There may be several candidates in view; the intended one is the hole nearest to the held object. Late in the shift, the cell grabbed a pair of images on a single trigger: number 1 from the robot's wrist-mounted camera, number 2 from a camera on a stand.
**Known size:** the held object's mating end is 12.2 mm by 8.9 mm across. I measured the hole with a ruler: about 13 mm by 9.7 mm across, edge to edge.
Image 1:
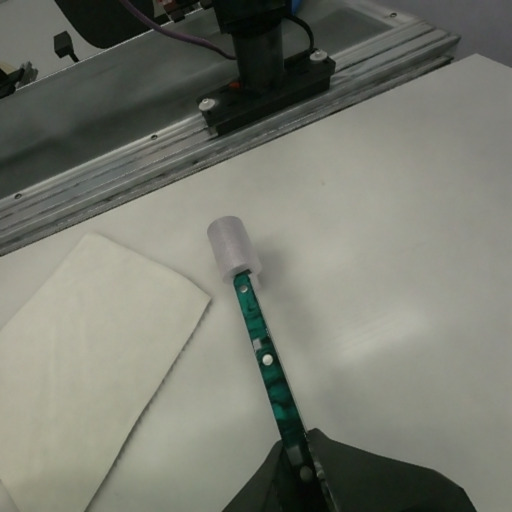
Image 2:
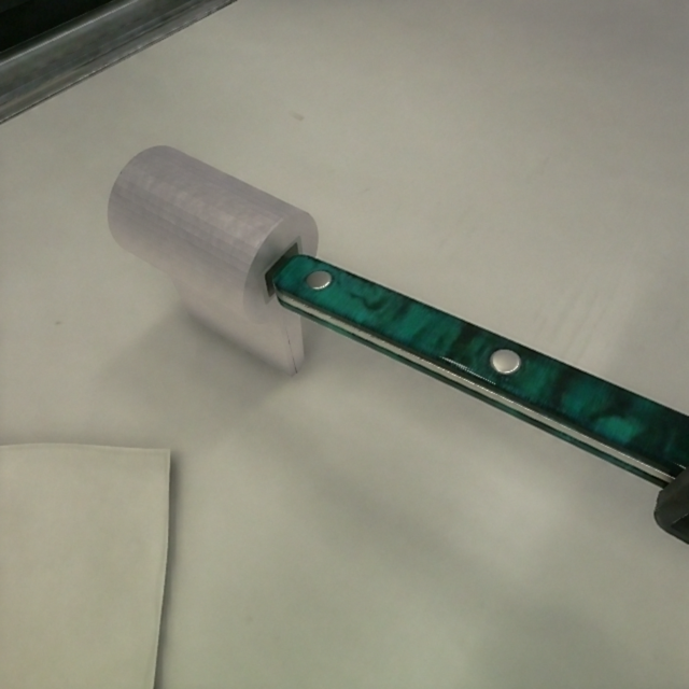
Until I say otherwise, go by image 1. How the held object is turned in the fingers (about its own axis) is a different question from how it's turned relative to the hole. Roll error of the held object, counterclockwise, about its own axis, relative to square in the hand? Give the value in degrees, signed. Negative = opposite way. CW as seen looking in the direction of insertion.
5

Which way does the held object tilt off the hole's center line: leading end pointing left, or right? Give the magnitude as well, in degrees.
Right, 1°

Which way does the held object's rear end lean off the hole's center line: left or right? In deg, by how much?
Left, 1°

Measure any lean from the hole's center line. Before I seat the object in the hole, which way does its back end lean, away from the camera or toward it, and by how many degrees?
Toward the camera, by 6 degrees.

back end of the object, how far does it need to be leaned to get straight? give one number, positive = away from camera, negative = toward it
+6°
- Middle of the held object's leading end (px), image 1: [240, 276]
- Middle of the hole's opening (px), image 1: [242, 274]
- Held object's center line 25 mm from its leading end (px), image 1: [251, 307]
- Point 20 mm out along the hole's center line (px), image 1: [252, 299]
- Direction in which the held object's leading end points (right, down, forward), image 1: [-0.32, -0.76, 0.56]
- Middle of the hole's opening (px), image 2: [283, 270]
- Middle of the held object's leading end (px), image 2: [282, 275]
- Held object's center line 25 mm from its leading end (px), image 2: [367, 314]
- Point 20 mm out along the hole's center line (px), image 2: [350, 305]
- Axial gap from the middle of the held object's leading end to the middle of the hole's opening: 1.1 mm
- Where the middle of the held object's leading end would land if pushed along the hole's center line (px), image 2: [278, 273]
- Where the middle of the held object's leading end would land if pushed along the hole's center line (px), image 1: [240, 275]
